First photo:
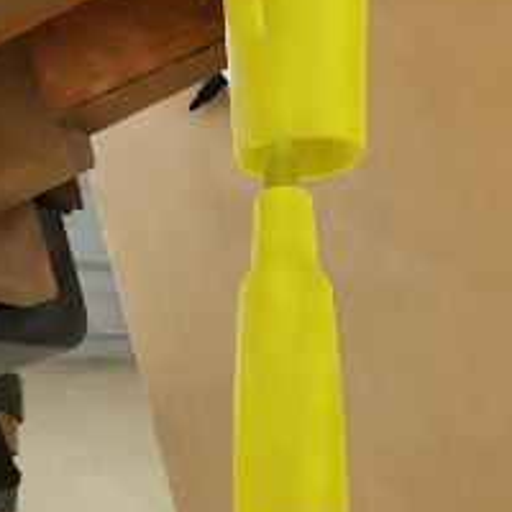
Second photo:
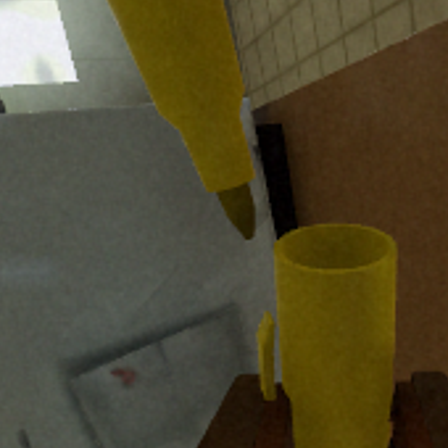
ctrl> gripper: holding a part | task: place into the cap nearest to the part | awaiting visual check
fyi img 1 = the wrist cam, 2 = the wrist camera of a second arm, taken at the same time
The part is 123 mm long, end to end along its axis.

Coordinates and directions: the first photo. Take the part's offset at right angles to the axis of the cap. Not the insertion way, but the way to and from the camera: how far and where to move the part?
9.0 mm farther from the camera
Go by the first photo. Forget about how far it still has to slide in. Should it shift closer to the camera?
No
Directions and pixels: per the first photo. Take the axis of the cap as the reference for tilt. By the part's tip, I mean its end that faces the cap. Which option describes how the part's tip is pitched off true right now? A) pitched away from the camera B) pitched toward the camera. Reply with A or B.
A
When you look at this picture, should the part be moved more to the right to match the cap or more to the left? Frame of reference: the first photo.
right
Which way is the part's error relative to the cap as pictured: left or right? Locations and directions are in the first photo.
Left
